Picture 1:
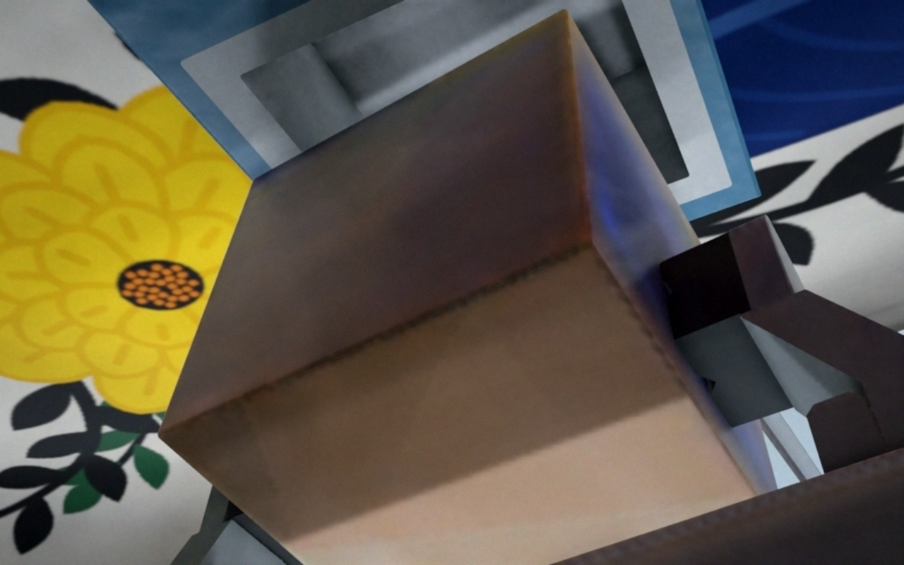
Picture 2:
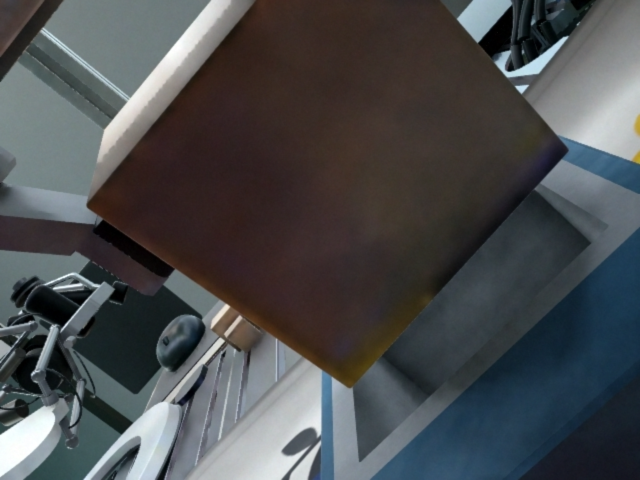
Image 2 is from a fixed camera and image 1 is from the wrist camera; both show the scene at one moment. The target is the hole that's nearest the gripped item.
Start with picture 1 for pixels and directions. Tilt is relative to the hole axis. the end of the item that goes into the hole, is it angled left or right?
right
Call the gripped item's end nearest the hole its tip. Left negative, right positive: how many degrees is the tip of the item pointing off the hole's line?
6°
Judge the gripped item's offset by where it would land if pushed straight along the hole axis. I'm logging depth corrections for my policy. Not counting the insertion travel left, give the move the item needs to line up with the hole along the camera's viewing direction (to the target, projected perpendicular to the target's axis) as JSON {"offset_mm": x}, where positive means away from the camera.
{"offset_mm": -9.0}
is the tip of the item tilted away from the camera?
yes
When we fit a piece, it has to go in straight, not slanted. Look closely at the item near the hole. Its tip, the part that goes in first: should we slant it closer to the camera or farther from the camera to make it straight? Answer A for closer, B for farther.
A
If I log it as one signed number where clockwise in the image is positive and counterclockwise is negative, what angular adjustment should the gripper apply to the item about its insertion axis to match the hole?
7°
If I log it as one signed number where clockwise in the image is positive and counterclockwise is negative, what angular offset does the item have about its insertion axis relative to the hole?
-7°
